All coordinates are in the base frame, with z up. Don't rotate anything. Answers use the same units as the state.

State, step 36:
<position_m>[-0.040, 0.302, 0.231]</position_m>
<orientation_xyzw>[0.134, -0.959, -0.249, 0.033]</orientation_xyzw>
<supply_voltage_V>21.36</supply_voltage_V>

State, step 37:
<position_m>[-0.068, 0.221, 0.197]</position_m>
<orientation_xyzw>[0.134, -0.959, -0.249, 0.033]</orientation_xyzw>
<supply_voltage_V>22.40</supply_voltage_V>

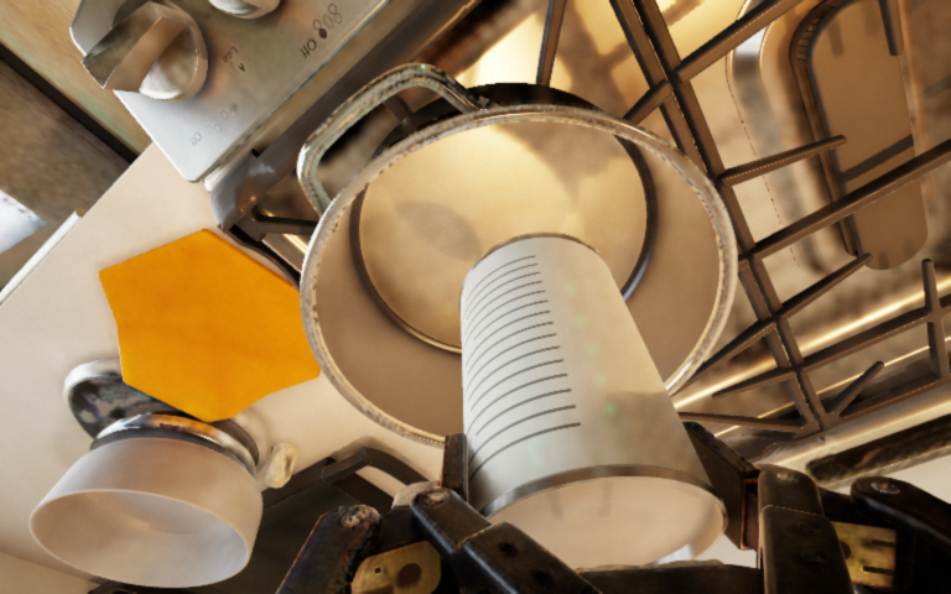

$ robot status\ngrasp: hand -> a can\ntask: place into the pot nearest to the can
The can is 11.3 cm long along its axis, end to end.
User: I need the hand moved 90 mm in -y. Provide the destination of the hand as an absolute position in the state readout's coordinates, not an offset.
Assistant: [-0.068, 0.131, 0.197]
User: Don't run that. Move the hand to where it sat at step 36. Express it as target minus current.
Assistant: [0.028, 0.081, 0.034]
